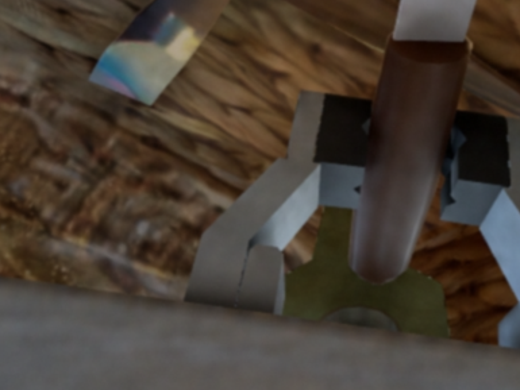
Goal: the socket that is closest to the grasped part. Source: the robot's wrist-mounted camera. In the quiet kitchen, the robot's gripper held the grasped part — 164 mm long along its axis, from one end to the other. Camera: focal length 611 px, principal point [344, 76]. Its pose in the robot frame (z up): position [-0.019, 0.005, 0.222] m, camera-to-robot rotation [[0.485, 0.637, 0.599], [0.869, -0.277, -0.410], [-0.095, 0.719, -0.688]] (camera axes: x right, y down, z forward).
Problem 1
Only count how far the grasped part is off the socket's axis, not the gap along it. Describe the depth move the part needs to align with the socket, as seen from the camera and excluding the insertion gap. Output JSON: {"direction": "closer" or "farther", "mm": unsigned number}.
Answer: {"direction": "closer", "mm": 12.7}
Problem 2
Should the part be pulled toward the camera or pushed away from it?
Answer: pulled
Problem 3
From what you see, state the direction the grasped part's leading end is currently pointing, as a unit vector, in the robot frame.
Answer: [0.84, -0.55, -0.01]
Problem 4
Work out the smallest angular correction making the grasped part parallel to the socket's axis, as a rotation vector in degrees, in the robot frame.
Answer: [0, 0, 0]
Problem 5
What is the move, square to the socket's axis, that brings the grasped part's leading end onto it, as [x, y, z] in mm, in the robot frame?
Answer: [-1.5, -2.2, 12.4]
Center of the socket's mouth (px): [358, 334]
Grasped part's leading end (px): [377, 267]
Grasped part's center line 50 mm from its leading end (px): [402, 162]
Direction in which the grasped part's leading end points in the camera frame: [-0.07, 0.68, 0.73]
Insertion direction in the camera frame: [-0.08, 0.68, 0.73]
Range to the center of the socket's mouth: 18.6 cm
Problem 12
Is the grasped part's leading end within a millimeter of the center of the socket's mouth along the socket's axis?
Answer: No
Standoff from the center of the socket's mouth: 16.5 mm
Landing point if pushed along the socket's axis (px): [370, 293]
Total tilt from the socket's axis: 1°
